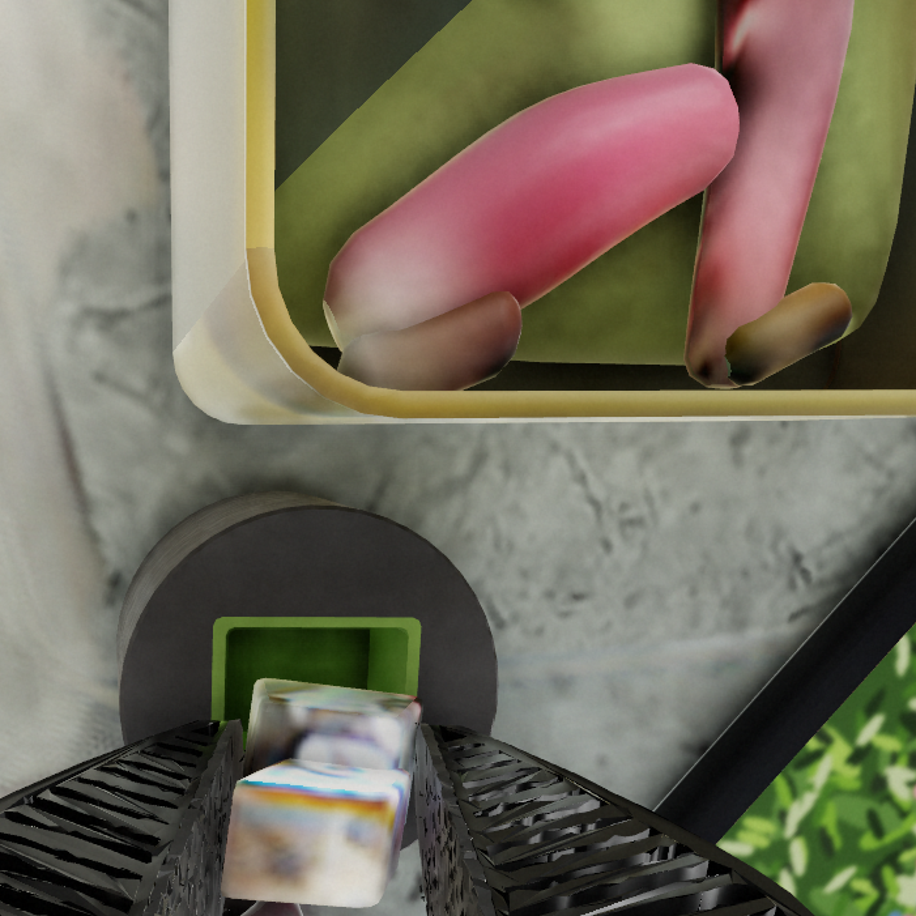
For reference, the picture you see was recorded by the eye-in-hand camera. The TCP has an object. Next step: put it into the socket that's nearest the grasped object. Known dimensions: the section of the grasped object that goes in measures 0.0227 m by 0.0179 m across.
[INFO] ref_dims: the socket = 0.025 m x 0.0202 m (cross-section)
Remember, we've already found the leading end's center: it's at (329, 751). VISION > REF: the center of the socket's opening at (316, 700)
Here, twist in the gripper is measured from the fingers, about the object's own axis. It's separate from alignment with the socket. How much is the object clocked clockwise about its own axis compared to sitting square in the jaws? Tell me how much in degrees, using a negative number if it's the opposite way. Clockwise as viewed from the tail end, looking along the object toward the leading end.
+7
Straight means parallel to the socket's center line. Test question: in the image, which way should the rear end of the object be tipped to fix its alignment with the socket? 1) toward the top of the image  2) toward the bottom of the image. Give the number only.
2
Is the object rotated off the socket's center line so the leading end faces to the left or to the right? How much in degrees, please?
5° right
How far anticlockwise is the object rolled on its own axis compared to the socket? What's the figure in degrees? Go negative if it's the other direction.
-6
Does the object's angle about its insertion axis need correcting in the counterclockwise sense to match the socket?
Yes.
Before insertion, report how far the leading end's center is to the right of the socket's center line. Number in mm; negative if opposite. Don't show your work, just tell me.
+0.9
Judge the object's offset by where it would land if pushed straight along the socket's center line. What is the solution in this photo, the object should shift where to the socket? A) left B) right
A
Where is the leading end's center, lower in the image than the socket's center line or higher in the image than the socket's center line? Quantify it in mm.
5.8 mm lower
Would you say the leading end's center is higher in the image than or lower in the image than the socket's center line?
lower
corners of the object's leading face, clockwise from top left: (255, 675), (421, 695), (401, 825), (237, 807)
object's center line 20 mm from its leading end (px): (353, 792)
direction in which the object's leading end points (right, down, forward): [-0.09, -0.11, 0.99]
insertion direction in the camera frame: [-0.18, -0.19, 0.97]
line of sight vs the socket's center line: 19°
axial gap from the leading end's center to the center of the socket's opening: 4.8 mm
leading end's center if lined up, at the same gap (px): (323, 709)
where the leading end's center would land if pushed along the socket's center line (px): (322, 740)
